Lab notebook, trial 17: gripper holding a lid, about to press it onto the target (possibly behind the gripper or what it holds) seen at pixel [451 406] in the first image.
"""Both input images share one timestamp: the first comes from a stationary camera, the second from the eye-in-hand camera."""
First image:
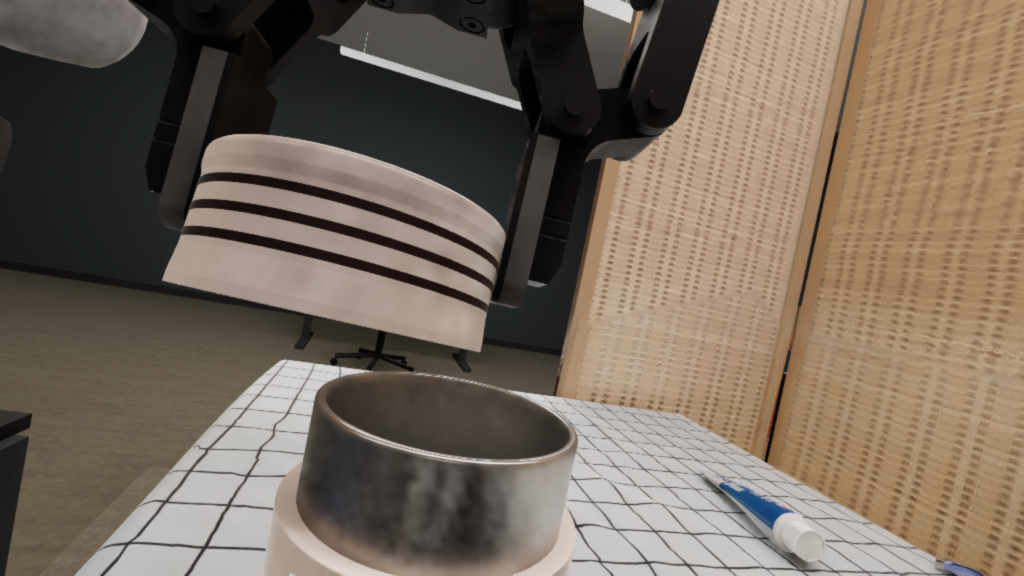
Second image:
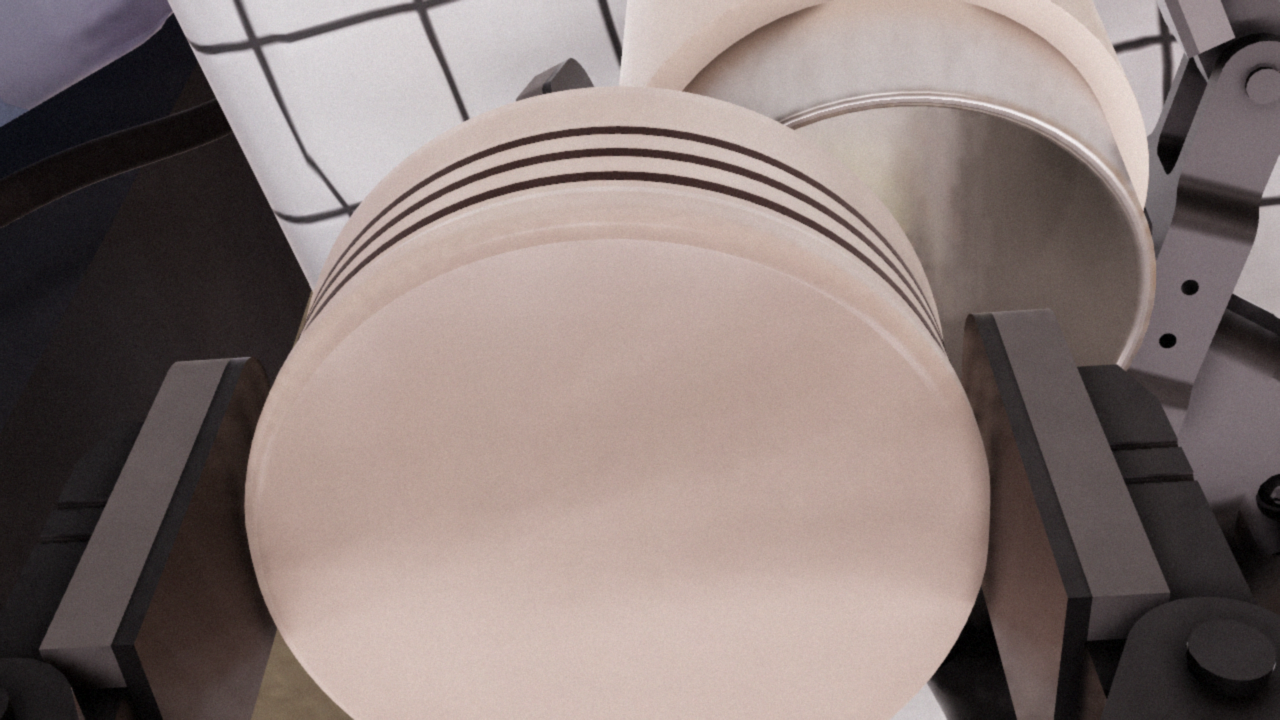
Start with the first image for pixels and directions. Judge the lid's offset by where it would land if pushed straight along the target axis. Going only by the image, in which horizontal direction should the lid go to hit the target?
Rightward
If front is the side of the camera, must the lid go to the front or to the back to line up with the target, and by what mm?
To the front, 6.4 mm.
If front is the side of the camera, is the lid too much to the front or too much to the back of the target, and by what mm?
Too much to the back, 6.4 mm.
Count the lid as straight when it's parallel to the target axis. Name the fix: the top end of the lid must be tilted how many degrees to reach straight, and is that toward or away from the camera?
9 degrees toward the camera
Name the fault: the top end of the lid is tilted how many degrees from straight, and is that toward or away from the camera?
9 degrees away from the camera
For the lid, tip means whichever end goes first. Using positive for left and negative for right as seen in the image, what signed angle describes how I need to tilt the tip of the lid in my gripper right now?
-3°
